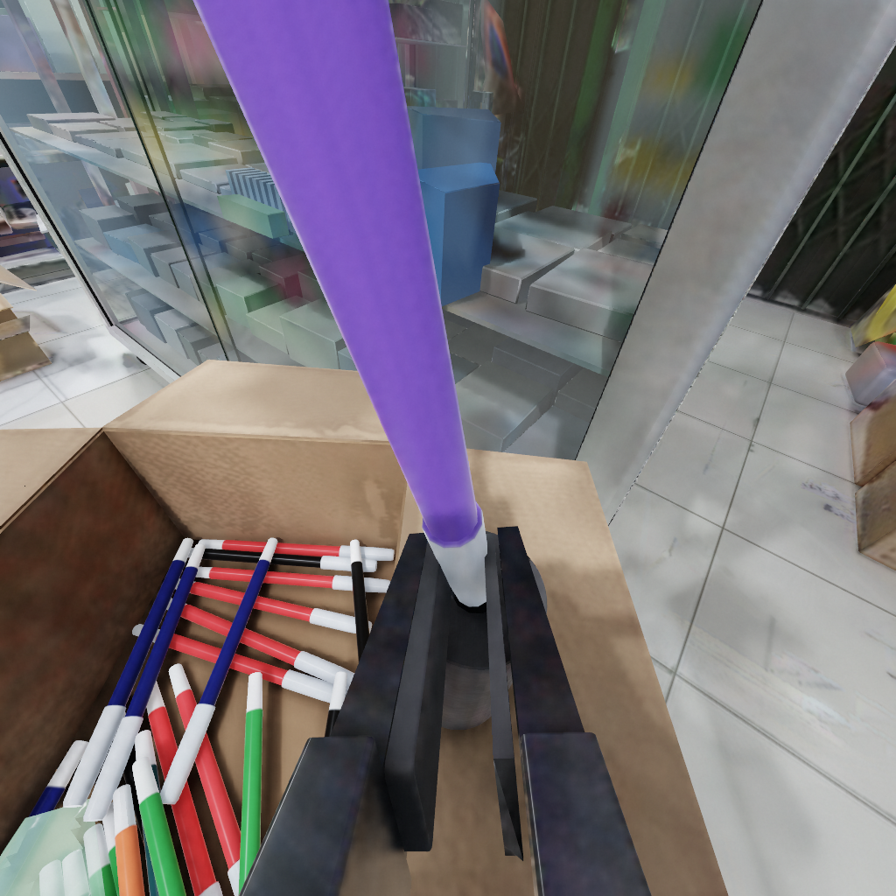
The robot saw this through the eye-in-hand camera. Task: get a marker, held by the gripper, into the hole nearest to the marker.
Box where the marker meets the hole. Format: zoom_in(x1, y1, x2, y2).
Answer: zoom_in(390, 480, 550, 640)
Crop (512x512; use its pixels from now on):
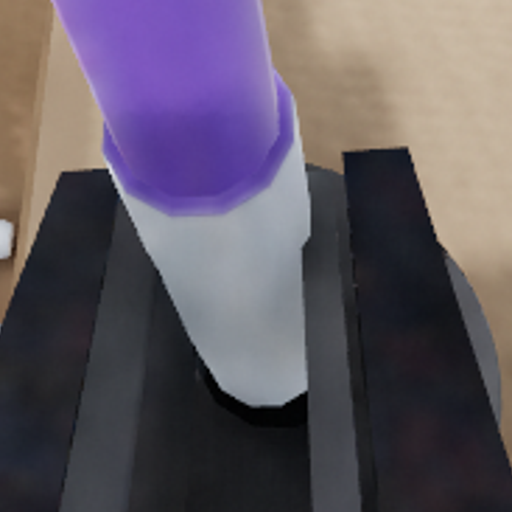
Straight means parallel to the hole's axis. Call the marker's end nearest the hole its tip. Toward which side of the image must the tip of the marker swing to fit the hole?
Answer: Left
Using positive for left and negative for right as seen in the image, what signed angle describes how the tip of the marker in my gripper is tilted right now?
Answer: -8.0°
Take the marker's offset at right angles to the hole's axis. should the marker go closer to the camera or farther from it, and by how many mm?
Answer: farther from the camera, 0.7 mm
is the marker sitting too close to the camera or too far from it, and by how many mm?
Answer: too close to the camera, 0.7 mm
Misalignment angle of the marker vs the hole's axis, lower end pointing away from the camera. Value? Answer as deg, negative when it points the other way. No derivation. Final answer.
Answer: +12.8
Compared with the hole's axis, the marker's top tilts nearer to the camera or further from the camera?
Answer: nearer
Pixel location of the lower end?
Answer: (266, 351)
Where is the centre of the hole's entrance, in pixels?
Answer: (271, 350)
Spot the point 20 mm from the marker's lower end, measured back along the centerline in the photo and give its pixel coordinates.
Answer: (239, 260)
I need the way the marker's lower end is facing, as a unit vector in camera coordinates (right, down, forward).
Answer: [0.14, 0.57, 0.81]
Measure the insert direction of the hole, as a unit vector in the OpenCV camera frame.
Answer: [-0.05, 0.71, 0.70]
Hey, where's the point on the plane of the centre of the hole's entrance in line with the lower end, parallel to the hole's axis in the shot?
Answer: (264, 357)
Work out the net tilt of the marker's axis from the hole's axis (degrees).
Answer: 15.0
